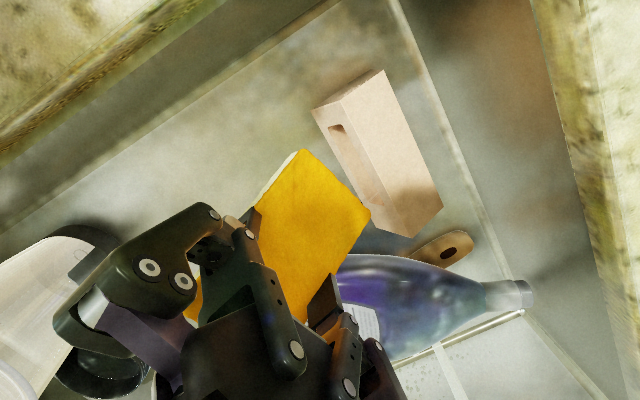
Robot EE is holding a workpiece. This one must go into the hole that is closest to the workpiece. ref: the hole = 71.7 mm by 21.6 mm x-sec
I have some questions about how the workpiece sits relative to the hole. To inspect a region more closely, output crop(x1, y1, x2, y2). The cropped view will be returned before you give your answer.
crop(200, 20, 460, 280)
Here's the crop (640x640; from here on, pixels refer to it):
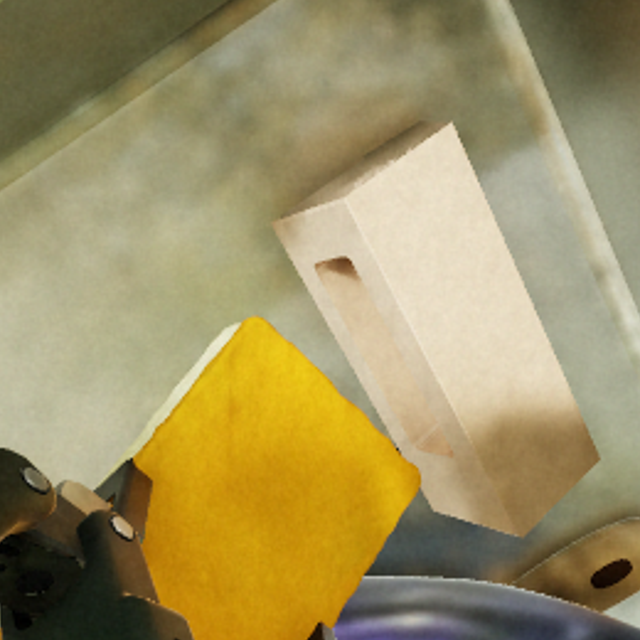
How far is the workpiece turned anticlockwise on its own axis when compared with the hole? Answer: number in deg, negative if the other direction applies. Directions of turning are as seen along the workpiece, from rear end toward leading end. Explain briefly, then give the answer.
Across its leading end, its midline runs from (249, 315) to (406, 473)
Matched to the hole, that would run from (254, 314) to (400, 472)
So it's rolled about 5° anticlockwise
Answer: +5
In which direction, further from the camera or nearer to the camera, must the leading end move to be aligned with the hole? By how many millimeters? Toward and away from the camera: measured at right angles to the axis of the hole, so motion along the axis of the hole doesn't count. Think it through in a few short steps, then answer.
Leading end at (332, 399), hole at (385, 362)
Gap along the axis ≈ 25.6 mm
Pushed straight in, it lands at (395, 347)
Its miss has a component of 17.8 px nearer to the camera
Scale that way ≈ 1.6 px/mm
Offset = 17.8 / 1.6 = 11.1 mm
Answer: Further, 11.1 mm
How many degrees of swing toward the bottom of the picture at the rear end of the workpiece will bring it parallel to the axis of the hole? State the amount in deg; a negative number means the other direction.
-14
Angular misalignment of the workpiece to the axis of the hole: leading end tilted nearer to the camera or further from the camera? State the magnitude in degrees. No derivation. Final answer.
Further, 2°
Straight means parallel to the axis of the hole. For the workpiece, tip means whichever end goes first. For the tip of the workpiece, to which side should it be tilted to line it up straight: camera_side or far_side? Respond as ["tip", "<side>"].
["tip", "camera_side"]
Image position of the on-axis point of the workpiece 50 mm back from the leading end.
(229, 544)
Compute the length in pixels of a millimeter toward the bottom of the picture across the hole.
3.3
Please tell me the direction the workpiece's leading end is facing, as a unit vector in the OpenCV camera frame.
[0.55, -0.77, 0.33]
